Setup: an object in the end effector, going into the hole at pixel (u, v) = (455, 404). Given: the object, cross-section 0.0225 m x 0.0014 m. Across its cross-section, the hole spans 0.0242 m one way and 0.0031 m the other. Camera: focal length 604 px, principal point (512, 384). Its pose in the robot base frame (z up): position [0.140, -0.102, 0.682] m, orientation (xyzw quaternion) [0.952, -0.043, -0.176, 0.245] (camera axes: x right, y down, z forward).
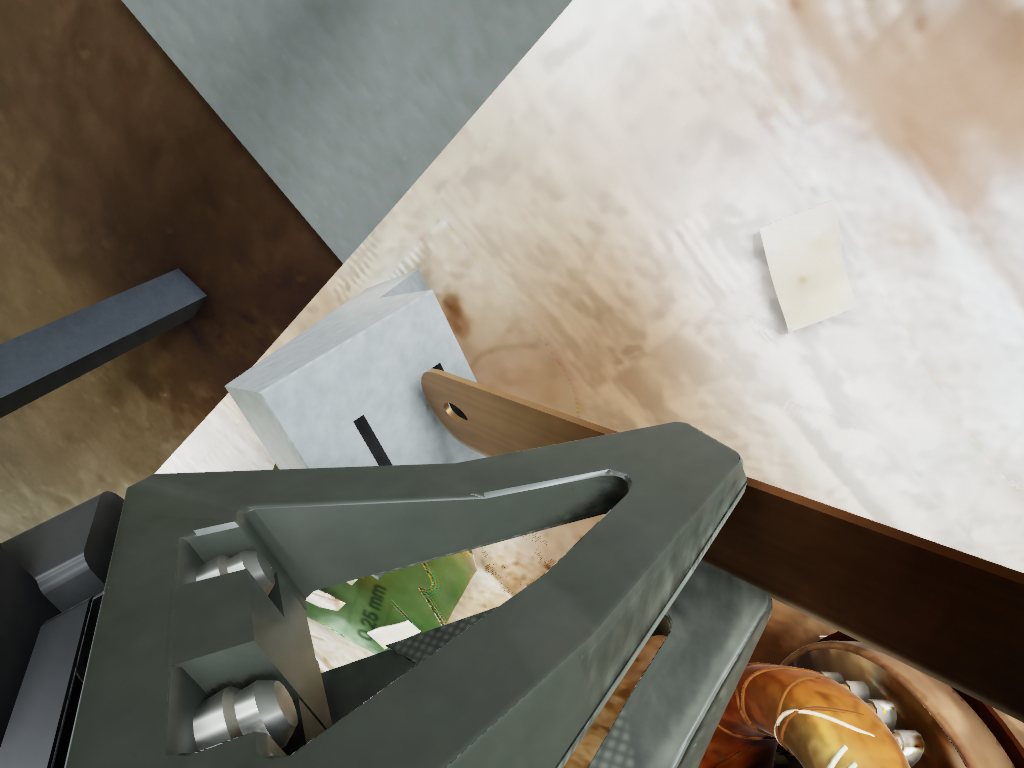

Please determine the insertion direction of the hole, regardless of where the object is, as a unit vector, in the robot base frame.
[-0.86, -0.21, -0.47]

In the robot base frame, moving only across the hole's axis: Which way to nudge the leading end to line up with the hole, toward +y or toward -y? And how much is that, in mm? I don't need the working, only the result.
5.5 mm -y

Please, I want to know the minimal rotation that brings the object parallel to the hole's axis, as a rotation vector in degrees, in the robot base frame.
[-5, 2, 8]

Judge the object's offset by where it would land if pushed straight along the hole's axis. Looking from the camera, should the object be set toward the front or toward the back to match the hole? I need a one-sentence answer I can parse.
It should be set toward the back.

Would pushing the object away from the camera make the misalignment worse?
No

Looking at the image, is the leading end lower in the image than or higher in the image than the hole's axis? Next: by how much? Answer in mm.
0.5 mm higher

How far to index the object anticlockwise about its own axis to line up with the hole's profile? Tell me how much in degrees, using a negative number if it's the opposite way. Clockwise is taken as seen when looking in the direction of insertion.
-1

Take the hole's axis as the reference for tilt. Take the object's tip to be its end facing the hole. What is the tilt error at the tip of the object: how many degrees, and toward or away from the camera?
3° toward the camera

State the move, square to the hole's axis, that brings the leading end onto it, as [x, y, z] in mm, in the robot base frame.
[4.9, -5.5, -6.4]
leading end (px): (428, 399)
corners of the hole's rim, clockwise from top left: (431, 368), (440, 362), (478, 438), (470, 444)
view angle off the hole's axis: 33°
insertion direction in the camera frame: [-0.62, -0.04, 0.79]
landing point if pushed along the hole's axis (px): (424, 398)
